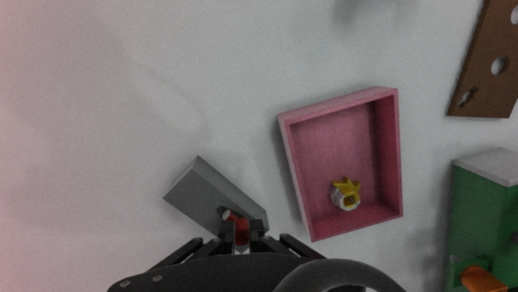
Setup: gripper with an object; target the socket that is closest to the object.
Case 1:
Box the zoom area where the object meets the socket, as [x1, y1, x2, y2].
[190, 170, 290, 270]
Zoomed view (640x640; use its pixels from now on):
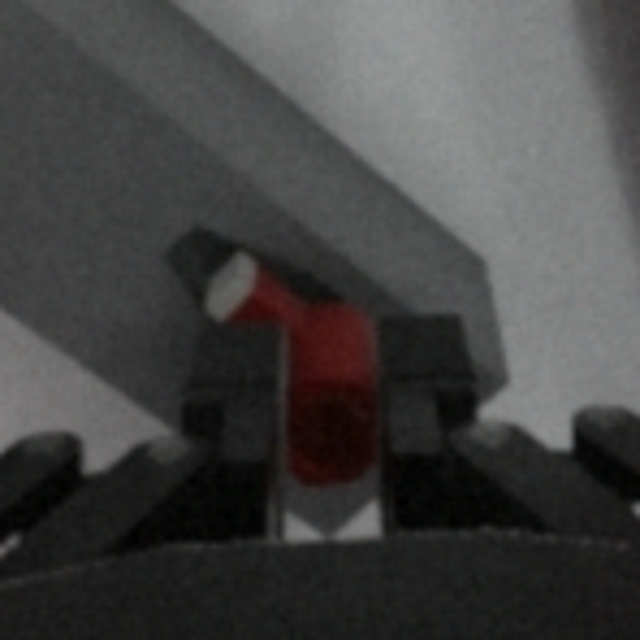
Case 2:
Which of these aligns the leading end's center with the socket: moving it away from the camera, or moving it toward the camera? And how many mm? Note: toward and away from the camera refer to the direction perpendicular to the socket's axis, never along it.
toward, 0.4 mm
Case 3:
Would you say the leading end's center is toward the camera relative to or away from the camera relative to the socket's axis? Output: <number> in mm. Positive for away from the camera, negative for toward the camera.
0.4
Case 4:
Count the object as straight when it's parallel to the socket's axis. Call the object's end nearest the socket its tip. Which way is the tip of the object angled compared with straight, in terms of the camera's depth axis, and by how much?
Away from the camera, 8°
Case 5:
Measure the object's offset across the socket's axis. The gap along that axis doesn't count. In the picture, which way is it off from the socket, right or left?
right
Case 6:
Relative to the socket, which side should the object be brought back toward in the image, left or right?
Left
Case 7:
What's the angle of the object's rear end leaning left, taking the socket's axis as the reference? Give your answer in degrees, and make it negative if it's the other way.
1
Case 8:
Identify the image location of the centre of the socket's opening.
[254, 299]
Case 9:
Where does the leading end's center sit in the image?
[297, 327]
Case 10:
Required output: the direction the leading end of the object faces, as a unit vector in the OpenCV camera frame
[-0.08, -0.19, 0.98]
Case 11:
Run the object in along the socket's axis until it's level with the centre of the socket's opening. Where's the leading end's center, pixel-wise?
[298, 302]
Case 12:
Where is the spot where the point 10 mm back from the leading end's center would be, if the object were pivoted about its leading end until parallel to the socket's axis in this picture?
[297, 392]
